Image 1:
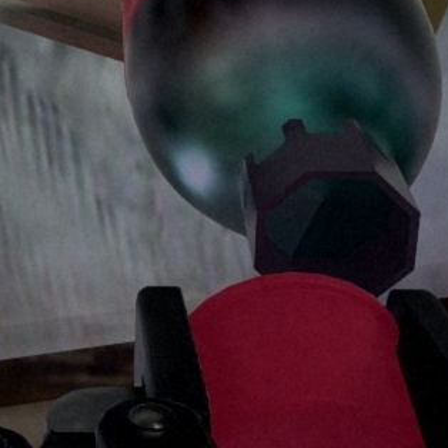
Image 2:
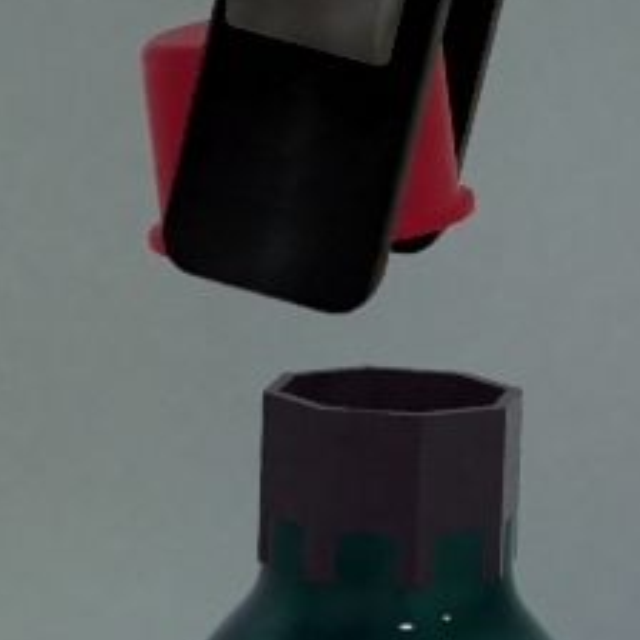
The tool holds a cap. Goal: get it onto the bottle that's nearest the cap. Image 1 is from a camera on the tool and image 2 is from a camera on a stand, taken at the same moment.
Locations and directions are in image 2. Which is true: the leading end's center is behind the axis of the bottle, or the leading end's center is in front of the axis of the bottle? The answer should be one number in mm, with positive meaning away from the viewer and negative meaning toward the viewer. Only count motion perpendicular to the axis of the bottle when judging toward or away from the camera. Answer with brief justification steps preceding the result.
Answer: Image 2: leading end at [313, 229], bottle at [393, 388]
Image 1: leading end at [284, 356], bottle at [335, 241]
Let g be the gap along the axis, d the offset away from image 2's camera, and s the offset to the right in image 2
s ≈ -8.6 mm
In image 2 it looks 15.6 mm out along the axis: 0.98 g + 0.2 d = 15.6
In image 1 it looks -12.2 mm across the axis (right is positive): -0.98 d + 0.17 s = -12.2
Solving: g = 13.7 mm, d = 11.0 mm
Answer: +11.0
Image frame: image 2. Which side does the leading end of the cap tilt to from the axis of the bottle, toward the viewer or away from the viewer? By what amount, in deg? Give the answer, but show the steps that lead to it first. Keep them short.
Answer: If it were straight, the cap would be seen about 80° from end-on
It's seen about 81° from end-on
Its back end leans 81 - 80 = 1° away from the viewer, so its leading end points toward the viewer
Answer: 1° toward
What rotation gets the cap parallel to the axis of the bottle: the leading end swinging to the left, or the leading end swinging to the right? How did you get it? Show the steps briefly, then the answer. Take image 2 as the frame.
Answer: Leading end at [313, 229]
10 mm back along its center line: [301, 131]
If it were straight, that would be at [316, 131]
The difference has a component of 15.9 px to the left
At about 10.05 px/mm, that's 15.9 / 10.05 = 1.6 mm
Its back end leans asin(1.6 / 10) = 9° that way, so its leading end points to the right
Answer: left
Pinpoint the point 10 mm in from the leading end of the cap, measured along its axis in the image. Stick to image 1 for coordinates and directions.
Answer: [296, 412]
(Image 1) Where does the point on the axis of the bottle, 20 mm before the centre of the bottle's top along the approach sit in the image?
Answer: [364, 322]
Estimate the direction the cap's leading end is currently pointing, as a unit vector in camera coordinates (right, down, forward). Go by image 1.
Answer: [0.04, -0.51, 0.86]
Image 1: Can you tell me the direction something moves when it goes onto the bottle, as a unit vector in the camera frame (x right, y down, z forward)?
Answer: [0.06, -0.37, 0.93]
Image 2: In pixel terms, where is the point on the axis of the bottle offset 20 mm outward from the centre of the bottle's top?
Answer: [402, 189]
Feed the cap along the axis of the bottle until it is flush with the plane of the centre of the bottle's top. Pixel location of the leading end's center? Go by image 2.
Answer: [308, 363]
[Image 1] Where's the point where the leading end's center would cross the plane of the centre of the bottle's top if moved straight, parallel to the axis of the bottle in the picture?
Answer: [271, 299]
